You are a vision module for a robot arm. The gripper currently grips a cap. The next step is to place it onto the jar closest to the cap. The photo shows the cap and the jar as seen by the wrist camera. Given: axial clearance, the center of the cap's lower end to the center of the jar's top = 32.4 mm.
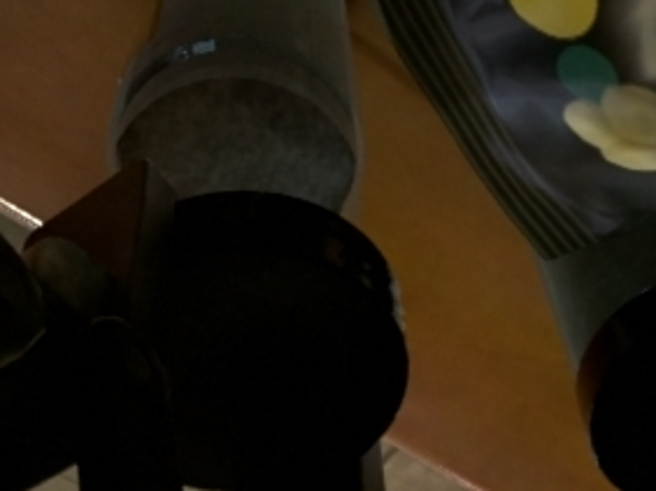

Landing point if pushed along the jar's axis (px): (247, 210)
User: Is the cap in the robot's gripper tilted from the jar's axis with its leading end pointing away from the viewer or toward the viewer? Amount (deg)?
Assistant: Toward, 6.9 degrees
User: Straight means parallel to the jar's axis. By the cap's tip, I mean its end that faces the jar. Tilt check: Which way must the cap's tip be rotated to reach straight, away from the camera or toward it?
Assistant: The tip must be rotated 6.9° away from the camera.
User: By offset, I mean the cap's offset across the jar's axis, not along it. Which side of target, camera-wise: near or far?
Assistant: Far.
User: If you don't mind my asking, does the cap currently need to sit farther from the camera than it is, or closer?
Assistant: closer
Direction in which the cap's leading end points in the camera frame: [-0.05, -0.62, 0.78]
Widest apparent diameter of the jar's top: 229 px
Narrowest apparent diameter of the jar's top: 205 px
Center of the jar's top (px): (235, 172)
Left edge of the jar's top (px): (119, 166)
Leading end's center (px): (243, 320)
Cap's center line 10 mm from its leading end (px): (243, 368)
